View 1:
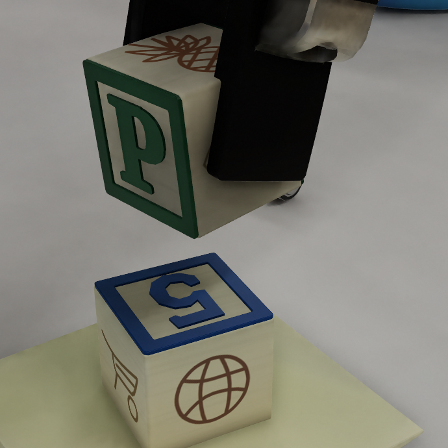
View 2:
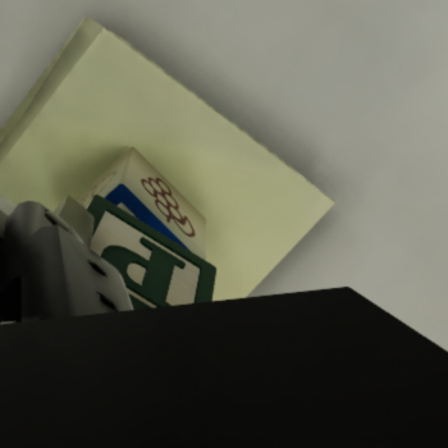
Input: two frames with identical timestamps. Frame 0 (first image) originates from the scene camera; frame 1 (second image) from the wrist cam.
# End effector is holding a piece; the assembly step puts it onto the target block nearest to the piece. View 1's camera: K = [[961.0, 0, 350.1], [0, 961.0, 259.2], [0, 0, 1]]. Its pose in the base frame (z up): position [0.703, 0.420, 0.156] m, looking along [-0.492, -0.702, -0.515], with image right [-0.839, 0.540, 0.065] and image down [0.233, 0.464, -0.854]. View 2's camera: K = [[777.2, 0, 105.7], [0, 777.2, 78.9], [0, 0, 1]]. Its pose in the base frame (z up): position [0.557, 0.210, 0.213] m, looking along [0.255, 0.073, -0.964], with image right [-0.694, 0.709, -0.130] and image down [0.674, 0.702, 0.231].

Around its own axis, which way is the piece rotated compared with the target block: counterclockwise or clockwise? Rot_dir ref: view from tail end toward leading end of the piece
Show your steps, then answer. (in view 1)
Across its leading end, its midline runs from (148, 216) to (257, 165)
Matched to the target block, that would run from (139, 209) to (267, 170)
So it's rolled about 15° counterclockwise
Answer: counterclockwise

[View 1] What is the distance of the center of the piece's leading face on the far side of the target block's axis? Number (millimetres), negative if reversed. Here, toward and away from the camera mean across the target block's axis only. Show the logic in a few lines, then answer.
View 1: leading end at (205, 189), target block at (182, 298)
View 2: leading end at (122, 281), target block at (120, 262)
Let g be the gap along the axis, d the offset away from view 1's camera, and s the offset to the right in view 1
s ≈ 5.4 mm
In view 1 it looks 22.5 mm out along the axis: 0.83 g + 0.55 d - 0.01 s = 22.5
In view 2 it looks 3.6 mm out along the axis: 0.46 g - 0.74 d - 0.49 s = 3.6
Solving: g = 23.2 mm, d = 6.0 mm
Answer: 6.0

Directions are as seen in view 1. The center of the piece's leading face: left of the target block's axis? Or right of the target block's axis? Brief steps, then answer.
Leading end at (205, 189), target block at (182, 298)
Gap along the axis ≈ 23.1 mm
Pushed straight on, it lands at (206, 282)
Its miss has a component of 24.8 px right
Scale that way ≈ 4.63 px/mm
Offset = 24.8 / 4.63 = 5.4 mm
Answer: right

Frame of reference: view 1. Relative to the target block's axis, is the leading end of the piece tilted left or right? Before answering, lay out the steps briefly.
Leading end at (205, 189)
20 mm back along its center line: (194, 100)
If it were straight, that would be at (204, 99)
The difference has a component of 9.1 px left
At about 5.09 px/mm, that's 9.1 / 5.09 = 1.8 mm
Its tail end leans asin(1.8 / 20) = 5° that way, so its leading end points right
Answer: right
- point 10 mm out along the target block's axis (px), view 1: (181, 258)
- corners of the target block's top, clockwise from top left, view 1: (91, 282), (214, 251), (275, 314), (143, 353)
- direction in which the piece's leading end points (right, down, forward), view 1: [0.02, 0.84, 0.54]
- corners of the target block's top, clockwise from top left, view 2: (37, 259), (120, 182), (207, 266), (121, 339)
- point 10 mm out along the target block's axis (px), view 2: (116, 282)
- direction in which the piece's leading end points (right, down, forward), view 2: [0.21, -0.27, 0.94]
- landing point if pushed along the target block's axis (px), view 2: (132, 235)

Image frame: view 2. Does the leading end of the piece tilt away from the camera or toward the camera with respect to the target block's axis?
toward

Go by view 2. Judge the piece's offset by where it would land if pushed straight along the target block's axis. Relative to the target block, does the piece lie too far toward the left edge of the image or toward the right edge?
It lies too far toward the right edge.

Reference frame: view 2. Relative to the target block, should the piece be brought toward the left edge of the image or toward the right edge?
It should be brought toward the left edge.
